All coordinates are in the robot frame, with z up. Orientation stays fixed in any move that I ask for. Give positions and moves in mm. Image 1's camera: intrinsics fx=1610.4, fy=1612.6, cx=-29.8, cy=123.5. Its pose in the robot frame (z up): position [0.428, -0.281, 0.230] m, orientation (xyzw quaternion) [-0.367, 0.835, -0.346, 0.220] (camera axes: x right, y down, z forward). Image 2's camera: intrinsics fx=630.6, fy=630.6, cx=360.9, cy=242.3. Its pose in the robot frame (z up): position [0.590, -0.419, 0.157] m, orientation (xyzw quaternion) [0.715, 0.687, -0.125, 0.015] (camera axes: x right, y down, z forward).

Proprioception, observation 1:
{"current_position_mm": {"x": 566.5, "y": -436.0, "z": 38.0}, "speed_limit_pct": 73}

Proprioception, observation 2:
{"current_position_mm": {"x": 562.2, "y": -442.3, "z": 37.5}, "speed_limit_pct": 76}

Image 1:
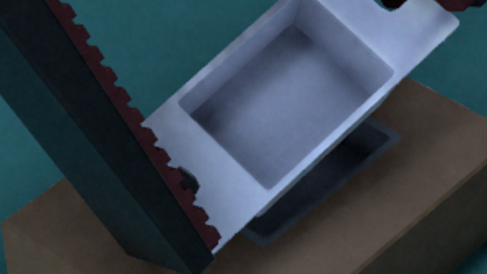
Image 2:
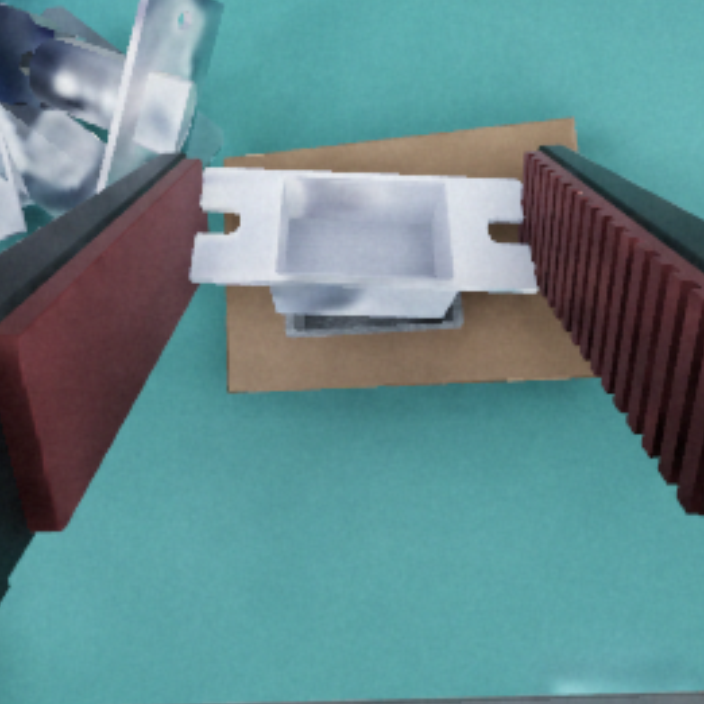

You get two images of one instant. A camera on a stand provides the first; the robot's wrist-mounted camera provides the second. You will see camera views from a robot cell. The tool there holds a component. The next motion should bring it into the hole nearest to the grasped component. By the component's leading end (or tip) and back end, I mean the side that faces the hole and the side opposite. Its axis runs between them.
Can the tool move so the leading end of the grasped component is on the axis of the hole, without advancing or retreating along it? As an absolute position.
{"x": 561.6, "y": -442.3, "z": 37.5}

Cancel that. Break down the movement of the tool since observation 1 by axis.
{"x": -4.3, "y": -6.3, "z": -0.5}
